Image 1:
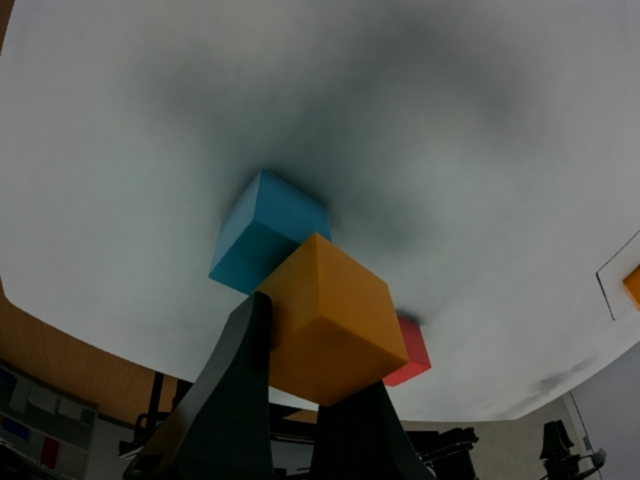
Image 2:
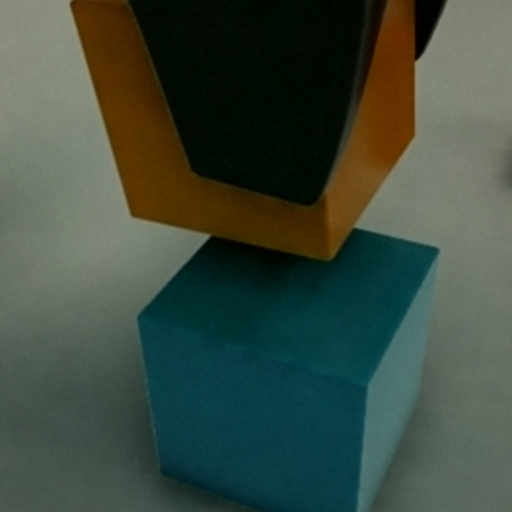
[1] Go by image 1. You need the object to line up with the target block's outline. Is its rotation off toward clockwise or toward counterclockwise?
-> It's off toward clockwise.
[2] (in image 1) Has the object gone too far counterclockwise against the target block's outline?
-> No
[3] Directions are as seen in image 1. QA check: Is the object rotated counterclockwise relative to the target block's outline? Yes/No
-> No
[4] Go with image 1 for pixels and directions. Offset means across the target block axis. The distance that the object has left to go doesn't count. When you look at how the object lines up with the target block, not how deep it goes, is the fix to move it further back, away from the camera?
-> No
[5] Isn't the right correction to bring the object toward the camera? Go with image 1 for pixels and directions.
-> Yes
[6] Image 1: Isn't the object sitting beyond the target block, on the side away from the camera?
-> Yes
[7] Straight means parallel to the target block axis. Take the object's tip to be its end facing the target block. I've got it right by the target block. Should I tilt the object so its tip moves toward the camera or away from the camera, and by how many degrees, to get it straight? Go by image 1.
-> Tip toward the camera, 7.2°
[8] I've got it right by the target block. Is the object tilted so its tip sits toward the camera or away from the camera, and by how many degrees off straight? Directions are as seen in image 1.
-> Tip away from the camera, 7.2°
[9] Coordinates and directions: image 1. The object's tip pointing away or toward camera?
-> away
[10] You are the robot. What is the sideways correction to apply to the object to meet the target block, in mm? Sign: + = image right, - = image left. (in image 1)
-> -20.7 mm
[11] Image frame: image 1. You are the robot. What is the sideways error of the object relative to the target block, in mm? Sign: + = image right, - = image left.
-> +20.7 mm
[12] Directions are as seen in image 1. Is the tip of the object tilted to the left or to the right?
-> The tip is tilted to the right.
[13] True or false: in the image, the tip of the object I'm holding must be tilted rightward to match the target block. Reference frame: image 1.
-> False
